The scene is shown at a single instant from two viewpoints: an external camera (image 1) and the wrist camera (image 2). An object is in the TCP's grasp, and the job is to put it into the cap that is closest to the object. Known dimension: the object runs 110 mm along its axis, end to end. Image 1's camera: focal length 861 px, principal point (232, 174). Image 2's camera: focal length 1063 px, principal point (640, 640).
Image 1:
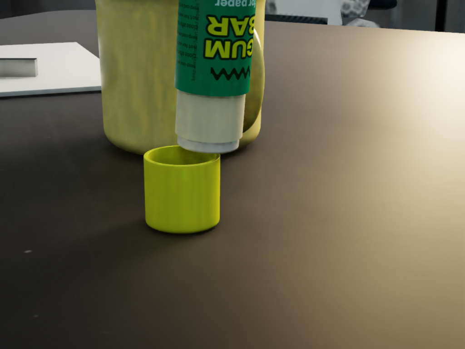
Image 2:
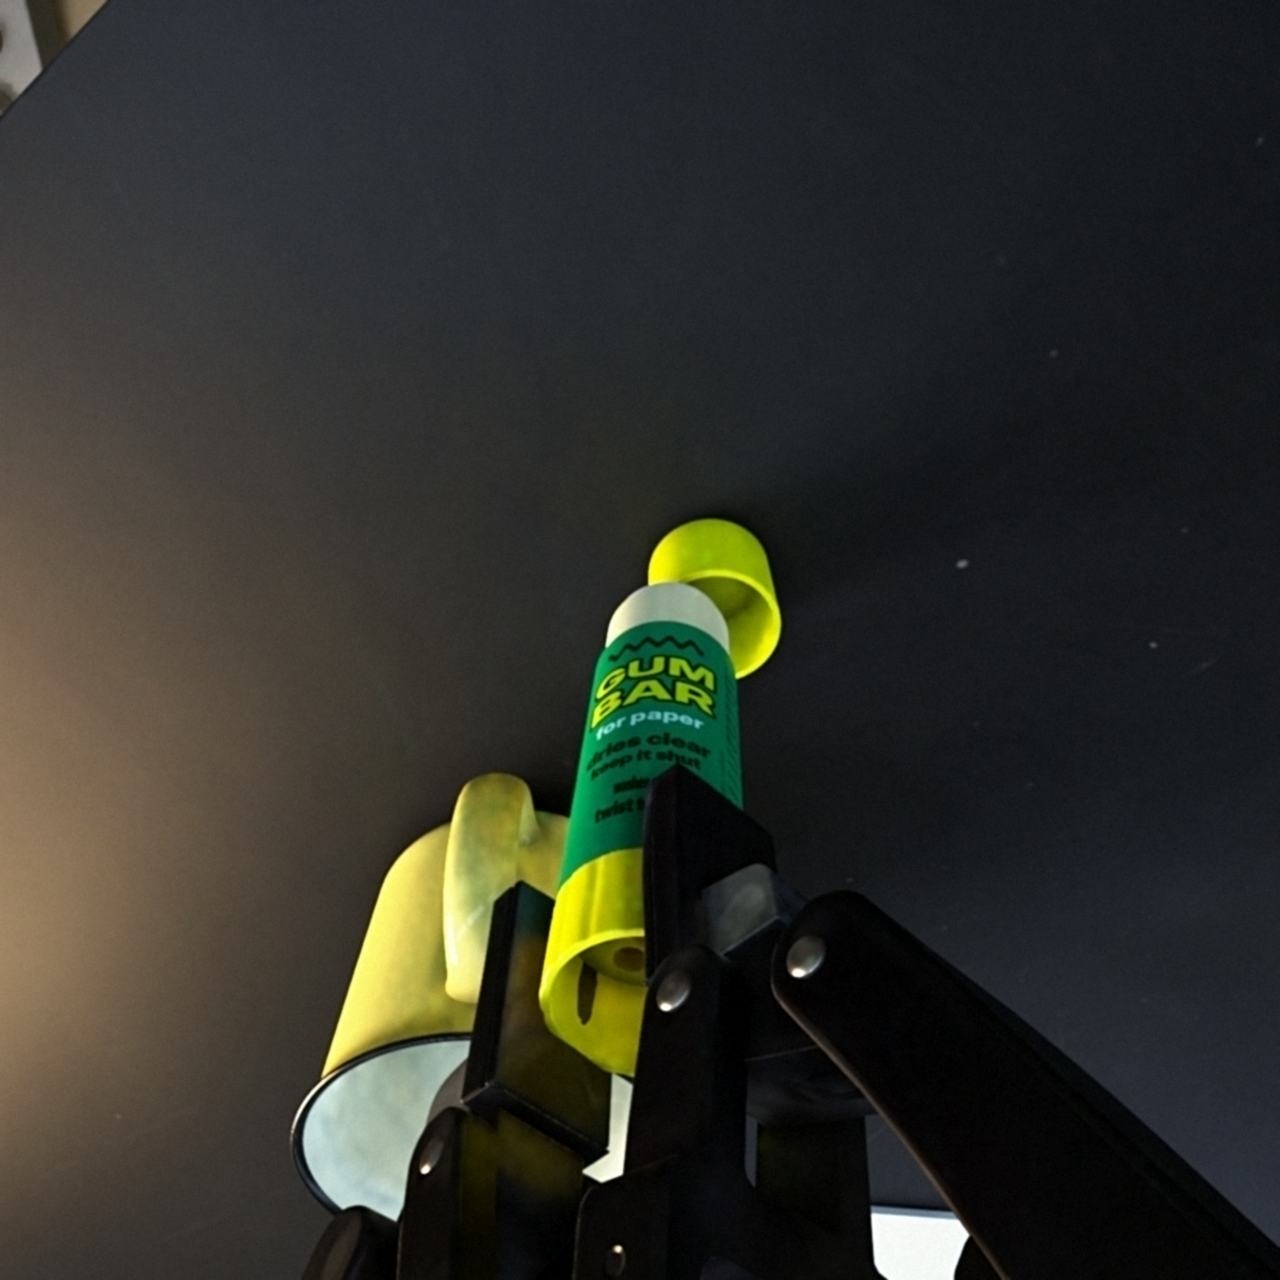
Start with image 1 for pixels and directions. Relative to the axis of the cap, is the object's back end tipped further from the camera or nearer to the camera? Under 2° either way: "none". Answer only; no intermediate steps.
none
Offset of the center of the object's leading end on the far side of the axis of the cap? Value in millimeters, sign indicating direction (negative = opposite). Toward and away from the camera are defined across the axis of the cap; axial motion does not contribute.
3.1
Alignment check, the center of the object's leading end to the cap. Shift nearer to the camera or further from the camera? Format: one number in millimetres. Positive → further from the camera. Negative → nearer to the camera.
-3.1
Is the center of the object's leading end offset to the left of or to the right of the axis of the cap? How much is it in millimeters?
right, 10.4 mm
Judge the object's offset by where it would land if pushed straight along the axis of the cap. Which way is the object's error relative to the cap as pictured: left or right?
Right
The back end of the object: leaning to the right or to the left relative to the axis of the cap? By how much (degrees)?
right, 3.7°
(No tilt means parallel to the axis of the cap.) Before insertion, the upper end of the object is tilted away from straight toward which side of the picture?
Right
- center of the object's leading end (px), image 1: (207, 145)
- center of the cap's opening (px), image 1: (181, 155)
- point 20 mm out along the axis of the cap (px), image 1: (181, 106)
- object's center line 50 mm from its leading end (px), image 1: (216, 20)
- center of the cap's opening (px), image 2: (714, 628)
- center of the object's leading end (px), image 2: (668, 629)
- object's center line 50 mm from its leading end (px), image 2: (660, 756)
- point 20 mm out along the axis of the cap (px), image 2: (719, 676)
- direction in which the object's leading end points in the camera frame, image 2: [0.05, -0.49, 0.87]
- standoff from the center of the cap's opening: 3.2 mm
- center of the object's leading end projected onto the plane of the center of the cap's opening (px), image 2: (668, 621)
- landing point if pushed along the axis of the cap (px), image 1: (207, 153)
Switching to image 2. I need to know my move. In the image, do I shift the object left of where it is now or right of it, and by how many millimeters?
Right of it, 10.5 mm
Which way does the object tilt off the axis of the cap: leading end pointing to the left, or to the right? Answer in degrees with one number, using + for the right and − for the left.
2.6
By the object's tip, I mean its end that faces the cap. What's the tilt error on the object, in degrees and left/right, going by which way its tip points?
2.6° right
